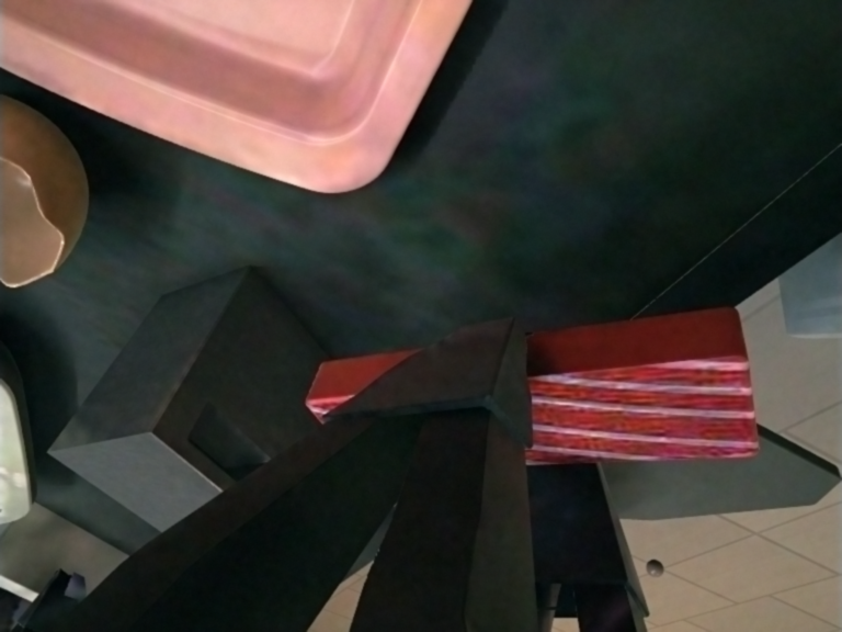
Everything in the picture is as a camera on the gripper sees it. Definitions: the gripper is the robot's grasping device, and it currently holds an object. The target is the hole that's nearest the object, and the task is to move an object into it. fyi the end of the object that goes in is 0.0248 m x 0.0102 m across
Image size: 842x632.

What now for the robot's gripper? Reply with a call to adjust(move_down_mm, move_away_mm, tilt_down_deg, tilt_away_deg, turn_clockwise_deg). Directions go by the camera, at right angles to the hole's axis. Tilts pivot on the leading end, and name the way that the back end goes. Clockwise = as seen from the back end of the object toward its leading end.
adjust(3.2, 3.7, -4, -2, 1)
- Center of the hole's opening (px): [233, 451]
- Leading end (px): [341, 418]
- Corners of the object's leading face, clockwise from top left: [319, 360], [375, 432], [362, 472], [301, 401]
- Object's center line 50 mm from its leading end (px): [587, 397]
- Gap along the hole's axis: 34.8 mm
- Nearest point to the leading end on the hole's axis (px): [354, 432]
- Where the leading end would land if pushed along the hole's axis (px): [220, 439]
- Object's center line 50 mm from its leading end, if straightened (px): [581, 376]
